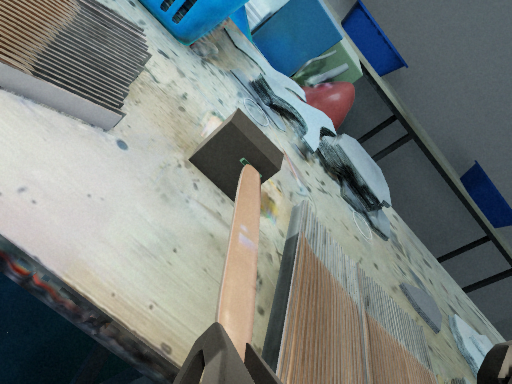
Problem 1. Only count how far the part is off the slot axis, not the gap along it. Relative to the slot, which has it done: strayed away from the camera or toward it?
toward
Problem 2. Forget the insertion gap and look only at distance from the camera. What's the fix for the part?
Move it away from the camera.
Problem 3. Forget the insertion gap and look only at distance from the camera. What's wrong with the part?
Too close to the camera.
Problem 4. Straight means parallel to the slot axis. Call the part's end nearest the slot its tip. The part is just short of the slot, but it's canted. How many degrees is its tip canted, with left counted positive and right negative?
+6°
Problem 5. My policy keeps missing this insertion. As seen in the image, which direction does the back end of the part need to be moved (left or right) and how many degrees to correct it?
Left, 6 degrees
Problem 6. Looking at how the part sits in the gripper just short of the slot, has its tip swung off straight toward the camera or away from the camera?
Its tip has swung 6° away from the camera.
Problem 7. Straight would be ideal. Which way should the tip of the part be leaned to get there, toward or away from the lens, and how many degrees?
Toward the lens, 6°
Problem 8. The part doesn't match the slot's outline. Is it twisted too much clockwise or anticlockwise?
anticlockwise
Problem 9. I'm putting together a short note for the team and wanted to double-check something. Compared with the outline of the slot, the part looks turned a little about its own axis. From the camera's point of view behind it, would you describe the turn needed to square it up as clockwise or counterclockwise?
Clockwise
